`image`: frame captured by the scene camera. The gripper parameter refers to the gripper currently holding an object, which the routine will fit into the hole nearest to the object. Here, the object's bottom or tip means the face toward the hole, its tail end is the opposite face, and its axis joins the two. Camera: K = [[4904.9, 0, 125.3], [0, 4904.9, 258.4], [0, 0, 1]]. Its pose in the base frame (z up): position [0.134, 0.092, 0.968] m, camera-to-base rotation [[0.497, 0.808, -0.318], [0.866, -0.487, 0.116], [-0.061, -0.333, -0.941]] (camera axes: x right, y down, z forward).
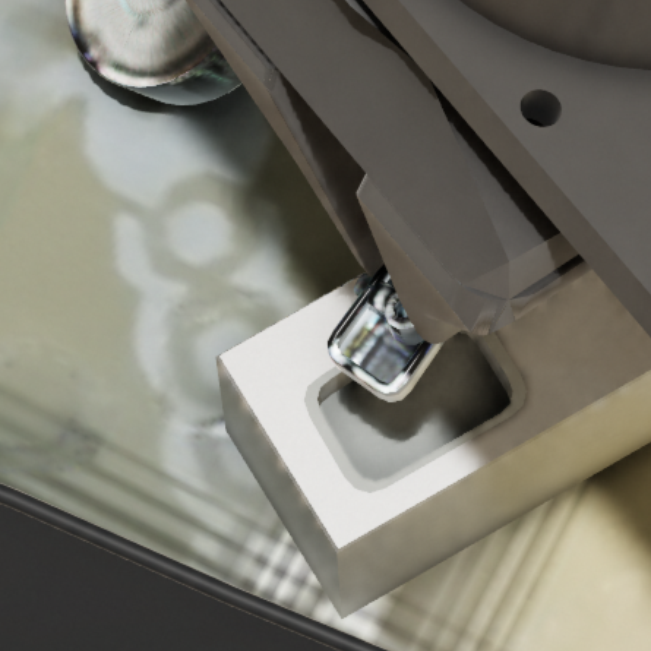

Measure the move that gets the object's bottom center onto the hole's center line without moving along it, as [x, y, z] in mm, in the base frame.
[1.8, -0.4, 0.0]
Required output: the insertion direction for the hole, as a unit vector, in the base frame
[0.00, 0.00, -1.00]
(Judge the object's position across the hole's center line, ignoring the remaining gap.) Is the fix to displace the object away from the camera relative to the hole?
No
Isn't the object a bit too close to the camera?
No
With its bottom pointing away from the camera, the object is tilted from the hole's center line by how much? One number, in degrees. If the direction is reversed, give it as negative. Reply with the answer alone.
+4
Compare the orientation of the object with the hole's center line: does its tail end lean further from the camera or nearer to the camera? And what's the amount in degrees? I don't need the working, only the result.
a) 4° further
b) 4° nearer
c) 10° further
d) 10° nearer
b
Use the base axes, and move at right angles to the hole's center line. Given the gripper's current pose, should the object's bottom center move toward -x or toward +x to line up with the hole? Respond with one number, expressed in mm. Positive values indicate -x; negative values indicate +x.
-1.8
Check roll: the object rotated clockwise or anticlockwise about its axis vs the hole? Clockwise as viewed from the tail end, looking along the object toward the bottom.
anticlockwise
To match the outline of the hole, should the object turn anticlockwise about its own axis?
no
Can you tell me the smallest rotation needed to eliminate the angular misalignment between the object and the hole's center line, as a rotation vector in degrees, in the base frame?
[-9, 0, 0]
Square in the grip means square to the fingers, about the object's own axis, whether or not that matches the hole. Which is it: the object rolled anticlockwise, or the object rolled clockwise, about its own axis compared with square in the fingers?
anticlockwise
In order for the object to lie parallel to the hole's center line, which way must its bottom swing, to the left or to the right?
left
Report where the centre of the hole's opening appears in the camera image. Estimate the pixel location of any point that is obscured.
(413, 394)
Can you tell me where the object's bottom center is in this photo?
(407, 320)
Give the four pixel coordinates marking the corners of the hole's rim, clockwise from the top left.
(304, 389), (460, 301), (523, 400), (366, 489)
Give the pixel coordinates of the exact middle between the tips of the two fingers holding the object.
(438, 274)
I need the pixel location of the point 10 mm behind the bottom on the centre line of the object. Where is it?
(394, 298)
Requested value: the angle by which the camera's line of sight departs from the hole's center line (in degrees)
18
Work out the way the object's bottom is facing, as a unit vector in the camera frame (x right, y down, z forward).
[0.20, 0.26, 0.94]
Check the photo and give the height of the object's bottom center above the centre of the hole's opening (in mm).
22.9
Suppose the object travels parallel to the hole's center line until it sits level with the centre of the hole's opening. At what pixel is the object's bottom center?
(408, 381)
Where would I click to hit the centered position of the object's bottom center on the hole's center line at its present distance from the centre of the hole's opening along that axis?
(412, 334)
